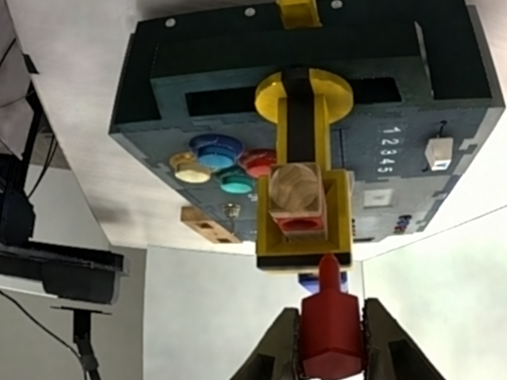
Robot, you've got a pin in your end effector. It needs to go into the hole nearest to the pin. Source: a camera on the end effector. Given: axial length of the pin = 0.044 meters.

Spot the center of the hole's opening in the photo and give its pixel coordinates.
x=299, y=224

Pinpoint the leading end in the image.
x=328, y=255

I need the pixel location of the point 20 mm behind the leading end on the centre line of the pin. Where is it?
x=330, y=300

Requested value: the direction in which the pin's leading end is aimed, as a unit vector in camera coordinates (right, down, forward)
[-0.03, -0.50, 0.87]

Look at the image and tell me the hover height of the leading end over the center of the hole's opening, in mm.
11

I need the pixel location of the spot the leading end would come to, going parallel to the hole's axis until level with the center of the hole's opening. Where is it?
x=327, y=225

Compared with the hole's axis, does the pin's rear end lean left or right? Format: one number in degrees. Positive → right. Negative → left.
-1

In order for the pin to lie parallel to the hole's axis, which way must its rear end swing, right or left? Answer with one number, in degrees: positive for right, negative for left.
1

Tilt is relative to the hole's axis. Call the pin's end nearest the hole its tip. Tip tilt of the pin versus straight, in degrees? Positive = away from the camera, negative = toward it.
+36°

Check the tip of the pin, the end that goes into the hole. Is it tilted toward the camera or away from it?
Away from it
